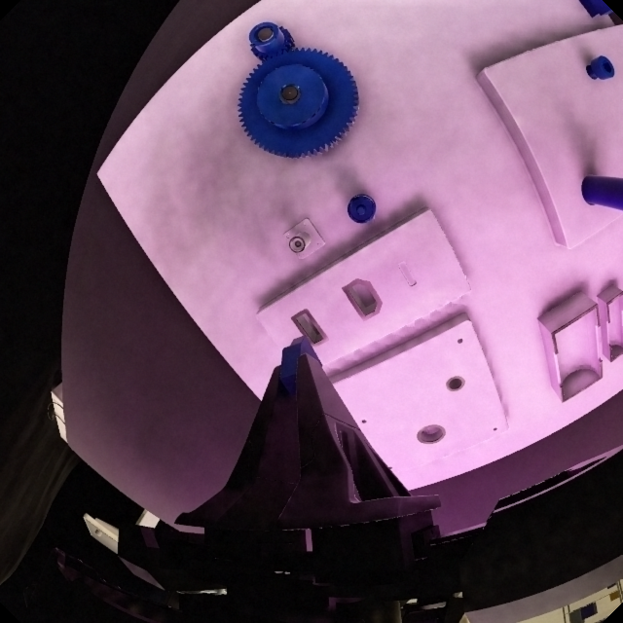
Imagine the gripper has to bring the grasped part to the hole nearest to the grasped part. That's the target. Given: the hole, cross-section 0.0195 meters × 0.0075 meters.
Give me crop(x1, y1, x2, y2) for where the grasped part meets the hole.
crop(240, 270, 380, 410)
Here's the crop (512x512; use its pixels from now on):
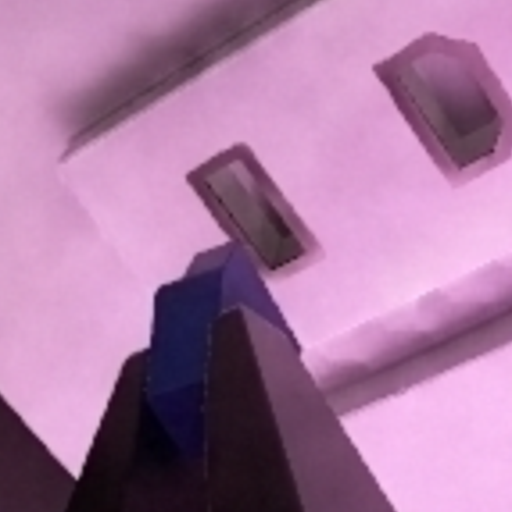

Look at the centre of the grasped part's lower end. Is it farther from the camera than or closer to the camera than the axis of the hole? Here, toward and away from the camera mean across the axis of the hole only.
Closer

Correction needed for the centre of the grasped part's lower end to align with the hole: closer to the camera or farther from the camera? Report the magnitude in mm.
Farther, 6.3 mm
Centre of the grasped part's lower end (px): (249, 302)
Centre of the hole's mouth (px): (255, 216)
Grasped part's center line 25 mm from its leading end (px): (202, 417)
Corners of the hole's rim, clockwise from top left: (202, 179), (239, 158), (308, 252), (270, 271)
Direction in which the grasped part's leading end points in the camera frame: [0.20, -0.40, 0.89]
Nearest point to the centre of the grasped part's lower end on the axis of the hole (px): (207, 326)
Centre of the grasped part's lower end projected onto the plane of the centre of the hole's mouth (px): (291, 193)
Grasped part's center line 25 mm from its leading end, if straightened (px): (204, 419)
